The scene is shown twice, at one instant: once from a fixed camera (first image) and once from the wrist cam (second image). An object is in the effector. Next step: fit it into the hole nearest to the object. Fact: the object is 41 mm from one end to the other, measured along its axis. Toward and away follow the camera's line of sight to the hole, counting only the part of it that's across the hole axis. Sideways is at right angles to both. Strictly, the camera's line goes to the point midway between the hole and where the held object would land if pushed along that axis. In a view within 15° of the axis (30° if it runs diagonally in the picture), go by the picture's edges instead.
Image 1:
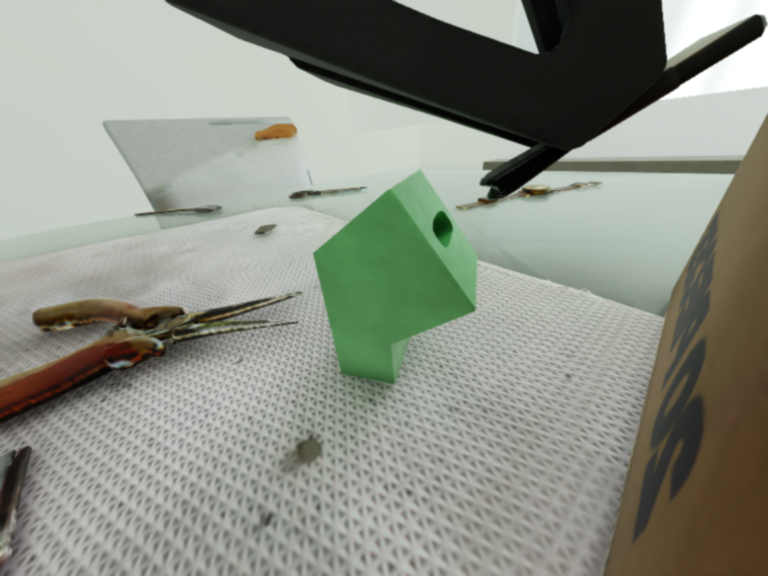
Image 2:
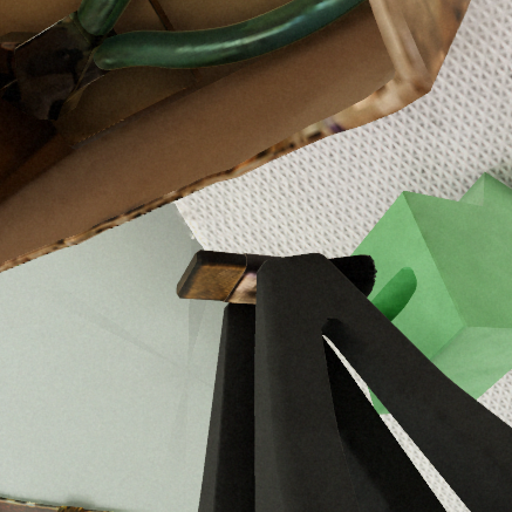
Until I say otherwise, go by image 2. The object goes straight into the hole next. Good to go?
No. Tilt the object's rear end 3 deg toward the camera, pivoting on its leading end. Shift the object 2.6 mm down in the image and 10.4 mm away from the camera. Then guide it straight in.
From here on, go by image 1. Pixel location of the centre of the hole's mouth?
(443,226)
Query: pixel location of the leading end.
(483,191)
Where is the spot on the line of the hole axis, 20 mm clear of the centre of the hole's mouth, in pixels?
(509,185)
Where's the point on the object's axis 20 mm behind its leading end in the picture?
(580,130)
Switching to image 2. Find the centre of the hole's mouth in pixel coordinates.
(388,302)
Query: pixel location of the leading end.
(366,288)
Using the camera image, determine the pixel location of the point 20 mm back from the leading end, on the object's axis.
(285,282)
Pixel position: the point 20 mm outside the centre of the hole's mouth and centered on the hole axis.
(320,297)
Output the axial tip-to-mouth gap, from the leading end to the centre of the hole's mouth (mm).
14.9 mm
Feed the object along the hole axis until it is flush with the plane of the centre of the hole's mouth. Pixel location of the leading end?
(417,292)
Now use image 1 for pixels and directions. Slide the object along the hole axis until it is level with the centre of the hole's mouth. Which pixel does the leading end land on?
(430,225)
